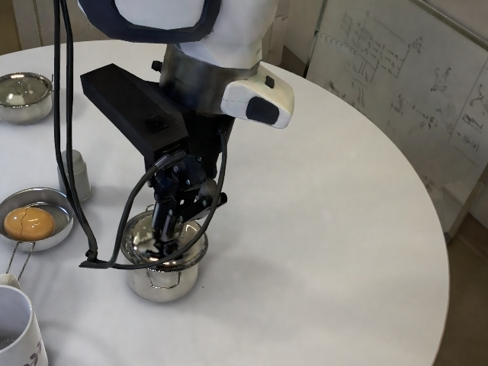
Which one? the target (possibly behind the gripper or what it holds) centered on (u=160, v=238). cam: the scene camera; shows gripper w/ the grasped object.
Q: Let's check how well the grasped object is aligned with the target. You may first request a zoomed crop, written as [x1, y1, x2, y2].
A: [60, 140, 260, 340]
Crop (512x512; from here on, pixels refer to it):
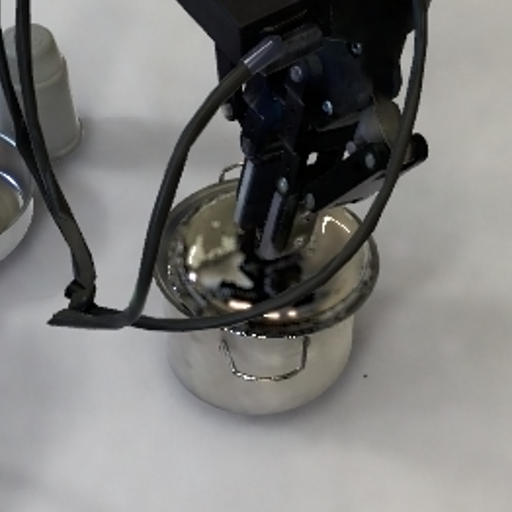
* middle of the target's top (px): (257, 250)
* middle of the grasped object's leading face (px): (274, 258)
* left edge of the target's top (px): (149, 253)
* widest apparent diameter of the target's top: 213 px
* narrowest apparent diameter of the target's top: 156 px
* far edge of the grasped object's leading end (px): (272, 185)
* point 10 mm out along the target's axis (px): (257, 235)
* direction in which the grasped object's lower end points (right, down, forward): [-0.13, 0.76, 0.64]
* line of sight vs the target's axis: 41.9°
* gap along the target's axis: 0.47 cm
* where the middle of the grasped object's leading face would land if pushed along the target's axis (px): (274, 265)
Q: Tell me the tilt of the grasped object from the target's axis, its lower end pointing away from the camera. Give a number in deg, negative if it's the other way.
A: -1.9
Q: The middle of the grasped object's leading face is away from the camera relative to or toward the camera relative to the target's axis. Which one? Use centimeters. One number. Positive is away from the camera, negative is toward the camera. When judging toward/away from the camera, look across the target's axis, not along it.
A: -0.93
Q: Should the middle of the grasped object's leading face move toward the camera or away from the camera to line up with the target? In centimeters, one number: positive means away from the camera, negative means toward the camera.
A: 0.93
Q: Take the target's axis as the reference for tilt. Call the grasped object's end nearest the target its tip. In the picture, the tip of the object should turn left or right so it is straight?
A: right
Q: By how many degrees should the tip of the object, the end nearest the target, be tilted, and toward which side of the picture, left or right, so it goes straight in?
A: 2.7° to the right
